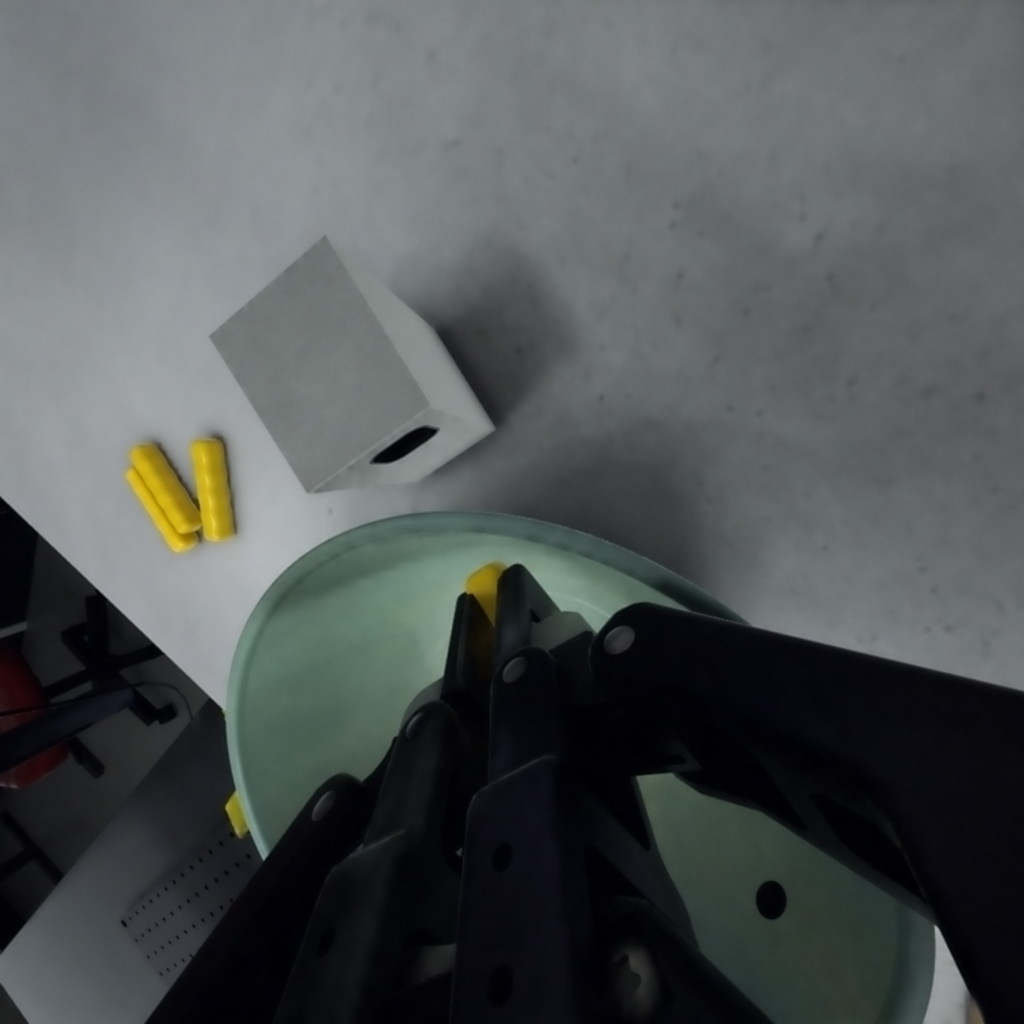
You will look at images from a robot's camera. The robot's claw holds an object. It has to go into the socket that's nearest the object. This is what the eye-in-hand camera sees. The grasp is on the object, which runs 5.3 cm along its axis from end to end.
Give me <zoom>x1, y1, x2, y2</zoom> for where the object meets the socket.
<zoom>290, 380, 540, 630</zoom>
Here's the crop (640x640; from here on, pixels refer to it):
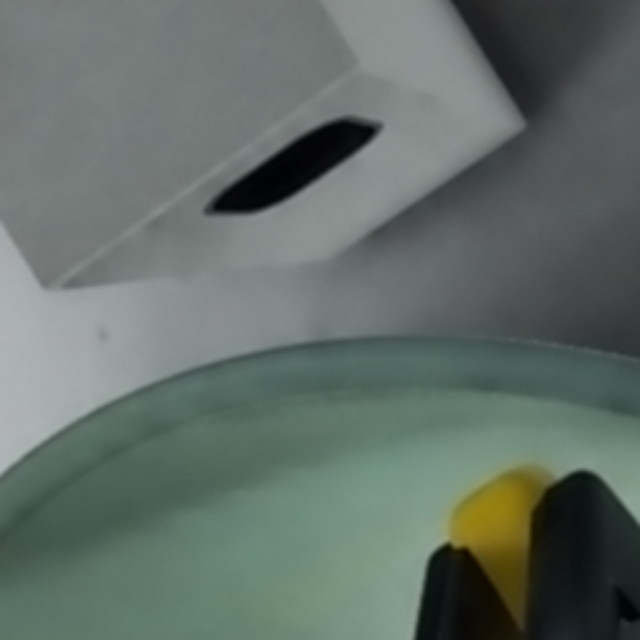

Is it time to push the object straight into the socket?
Not yet. Tilt the object's back end 7 degrees to the far side, pivoting on its leading end. Move the object 2.3 mm to the far side. Then push it straight in.

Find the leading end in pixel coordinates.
x=487, y=483

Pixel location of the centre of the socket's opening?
x=297, y=168

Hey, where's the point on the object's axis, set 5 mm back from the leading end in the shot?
x=513, y=523

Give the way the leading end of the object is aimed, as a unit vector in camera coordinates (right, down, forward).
[-0.56, -0.82, 0.11]

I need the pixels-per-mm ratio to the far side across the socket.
2.3

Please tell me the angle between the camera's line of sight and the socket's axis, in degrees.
76 degrees

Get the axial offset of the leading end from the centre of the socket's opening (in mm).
39.1 mm

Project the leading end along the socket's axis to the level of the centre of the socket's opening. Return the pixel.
x=290, y=166
